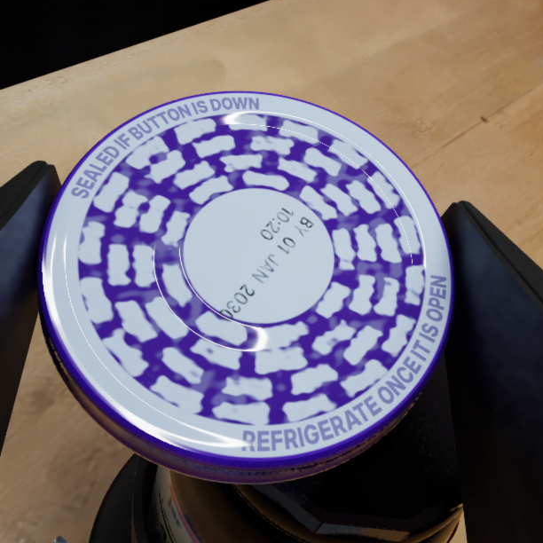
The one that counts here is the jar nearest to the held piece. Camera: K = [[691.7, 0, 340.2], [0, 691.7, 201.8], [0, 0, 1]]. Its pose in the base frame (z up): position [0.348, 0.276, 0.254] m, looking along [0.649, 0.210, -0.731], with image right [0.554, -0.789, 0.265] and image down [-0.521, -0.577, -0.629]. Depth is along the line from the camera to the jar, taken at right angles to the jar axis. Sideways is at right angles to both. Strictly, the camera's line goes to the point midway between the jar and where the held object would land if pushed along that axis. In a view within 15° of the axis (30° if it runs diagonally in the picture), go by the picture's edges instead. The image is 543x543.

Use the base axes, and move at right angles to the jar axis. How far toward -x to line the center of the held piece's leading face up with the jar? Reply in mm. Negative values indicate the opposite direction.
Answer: -13.6

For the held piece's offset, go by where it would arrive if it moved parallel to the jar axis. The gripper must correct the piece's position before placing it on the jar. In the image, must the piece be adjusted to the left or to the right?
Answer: To the right

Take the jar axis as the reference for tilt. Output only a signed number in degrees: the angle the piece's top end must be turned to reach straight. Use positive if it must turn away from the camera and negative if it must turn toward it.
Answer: 9

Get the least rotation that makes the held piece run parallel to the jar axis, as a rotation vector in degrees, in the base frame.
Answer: [-3, 8, 0]

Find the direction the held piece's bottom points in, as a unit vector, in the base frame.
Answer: [0.15, 0.05, -0.99]

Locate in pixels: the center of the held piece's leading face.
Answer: (255, 271)

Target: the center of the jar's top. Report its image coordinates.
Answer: (366, 369)

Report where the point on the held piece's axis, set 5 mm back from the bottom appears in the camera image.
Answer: (258, 258)

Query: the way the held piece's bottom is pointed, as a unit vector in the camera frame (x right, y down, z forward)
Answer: [-0.22, 0.52, 0.83]

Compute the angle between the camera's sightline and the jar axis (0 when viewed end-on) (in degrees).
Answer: 32

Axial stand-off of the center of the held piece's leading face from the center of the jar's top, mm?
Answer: 24.3 mm

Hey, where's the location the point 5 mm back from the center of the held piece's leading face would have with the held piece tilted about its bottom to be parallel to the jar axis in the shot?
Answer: (260, 254)

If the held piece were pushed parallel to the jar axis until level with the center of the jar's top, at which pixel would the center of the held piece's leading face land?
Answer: (232, 342)
